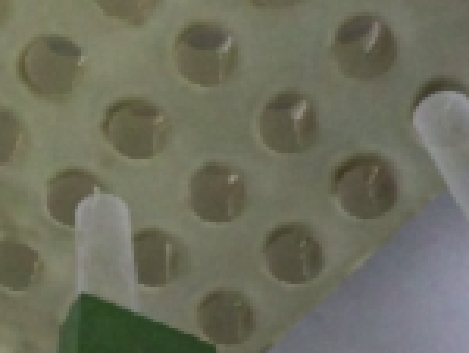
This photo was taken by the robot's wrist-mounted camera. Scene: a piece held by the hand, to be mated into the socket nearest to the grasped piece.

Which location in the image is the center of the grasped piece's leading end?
(102, 215)
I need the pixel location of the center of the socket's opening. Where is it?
(74, 202)
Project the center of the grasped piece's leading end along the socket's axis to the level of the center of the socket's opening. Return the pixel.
(102, 212)
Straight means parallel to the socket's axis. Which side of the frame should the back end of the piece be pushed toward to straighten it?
Left
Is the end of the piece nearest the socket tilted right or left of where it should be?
left
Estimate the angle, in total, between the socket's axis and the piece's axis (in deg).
7
